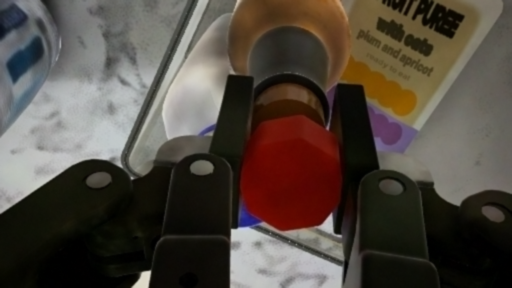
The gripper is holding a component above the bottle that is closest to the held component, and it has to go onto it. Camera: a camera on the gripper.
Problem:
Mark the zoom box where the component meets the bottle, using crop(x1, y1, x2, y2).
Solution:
crop(200, 70, 400, 270)
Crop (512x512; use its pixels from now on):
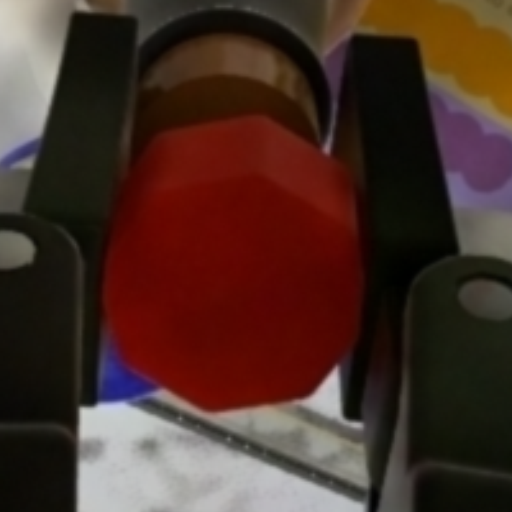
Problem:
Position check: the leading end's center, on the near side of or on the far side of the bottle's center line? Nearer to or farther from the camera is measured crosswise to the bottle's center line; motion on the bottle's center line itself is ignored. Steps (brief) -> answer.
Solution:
Leading end at [235, 233], bottle at [224, 163]
Gap along the axis ≈ 13.3 mm
Pushed straight on, it lands at [232, 168]
Its miss has a component of 5.4 px to the far side
Scale that way ≈ 8.57 px/mm
Offset = 5.4 / 8.57 = 0.6 mm
So: Far side
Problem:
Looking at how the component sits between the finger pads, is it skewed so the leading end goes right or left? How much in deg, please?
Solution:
0°
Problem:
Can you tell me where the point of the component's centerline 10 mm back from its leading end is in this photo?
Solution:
[234, 283]
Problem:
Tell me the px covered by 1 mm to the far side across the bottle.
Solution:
8.6
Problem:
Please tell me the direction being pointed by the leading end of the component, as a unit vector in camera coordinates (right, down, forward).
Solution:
[0.07, -0.41, 0.91]
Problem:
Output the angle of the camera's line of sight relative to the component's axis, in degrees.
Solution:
26
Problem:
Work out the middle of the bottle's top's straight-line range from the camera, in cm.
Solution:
14.1 cm
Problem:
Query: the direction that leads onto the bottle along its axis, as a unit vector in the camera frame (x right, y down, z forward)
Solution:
[0.04, -0.48, 0.88]
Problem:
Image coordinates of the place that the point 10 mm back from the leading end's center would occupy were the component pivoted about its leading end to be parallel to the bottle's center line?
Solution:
[237, 290]
